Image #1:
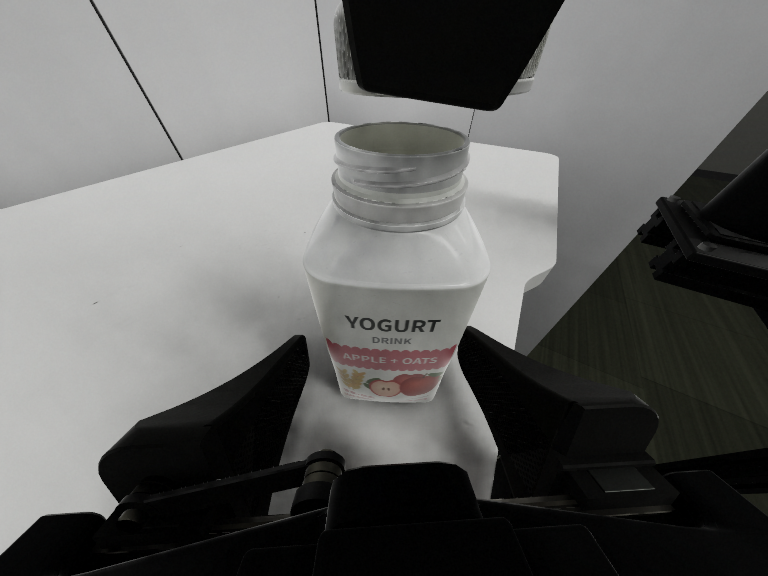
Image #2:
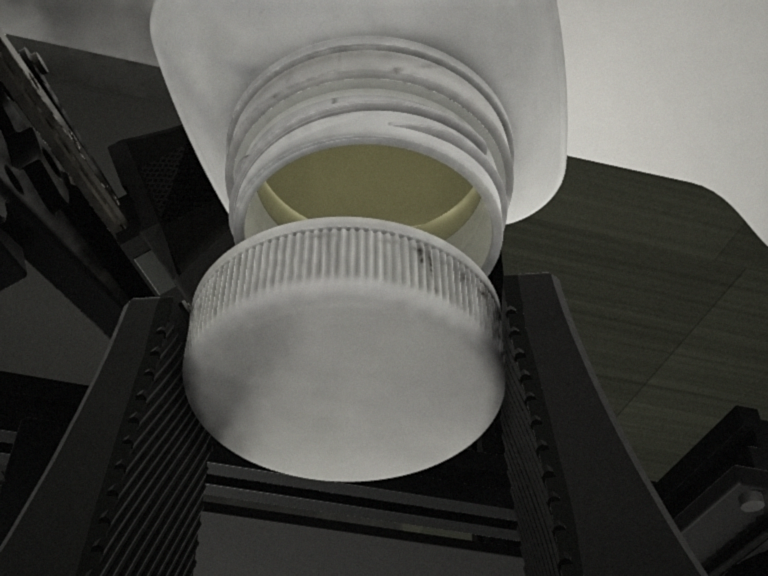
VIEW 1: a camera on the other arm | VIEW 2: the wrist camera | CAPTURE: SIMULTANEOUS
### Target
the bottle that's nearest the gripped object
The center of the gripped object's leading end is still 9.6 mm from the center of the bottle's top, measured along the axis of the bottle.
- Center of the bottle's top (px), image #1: [401, 135]
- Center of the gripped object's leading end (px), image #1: [430, 88]
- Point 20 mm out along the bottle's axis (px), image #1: [408, 16]
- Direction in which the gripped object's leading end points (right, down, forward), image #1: [0.01, 0.71, 0.71]
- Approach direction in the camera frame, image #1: [-0.01, 0.69, 0.72]
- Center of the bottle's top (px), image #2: [368, 241]
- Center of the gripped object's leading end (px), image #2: [347, 329]
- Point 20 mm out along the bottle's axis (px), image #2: [365, 364]
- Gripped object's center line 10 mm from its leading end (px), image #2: [345, 391]
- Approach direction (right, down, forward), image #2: [0.01, -0.75, 0.66]
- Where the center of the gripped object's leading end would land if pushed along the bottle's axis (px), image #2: [349, 274]
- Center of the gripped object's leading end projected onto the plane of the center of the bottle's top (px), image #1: [424, 139]
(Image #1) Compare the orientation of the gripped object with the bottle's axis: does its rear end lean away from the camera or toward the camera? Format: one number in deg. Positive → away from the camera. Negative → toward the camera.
+1
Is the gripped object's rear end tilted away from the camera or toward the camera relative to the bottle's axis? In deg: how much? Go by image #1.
Away, 1 degree
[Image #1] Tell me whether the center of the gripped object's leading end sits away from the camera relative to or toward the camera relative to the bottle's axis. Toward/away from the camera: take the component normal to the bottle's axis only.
Toward
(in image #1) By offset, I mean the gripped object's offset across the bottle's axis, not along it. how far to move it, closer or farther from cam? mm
farther, 3.5 mm
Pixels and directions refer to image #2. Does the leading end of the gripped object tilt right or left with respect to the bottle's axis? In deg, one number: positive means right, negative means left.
-1
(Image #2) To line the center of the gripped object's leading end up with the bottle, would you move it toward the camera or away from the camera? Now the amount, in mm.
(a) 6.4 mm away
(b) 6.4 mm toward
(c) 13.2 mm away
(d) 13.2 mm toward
b
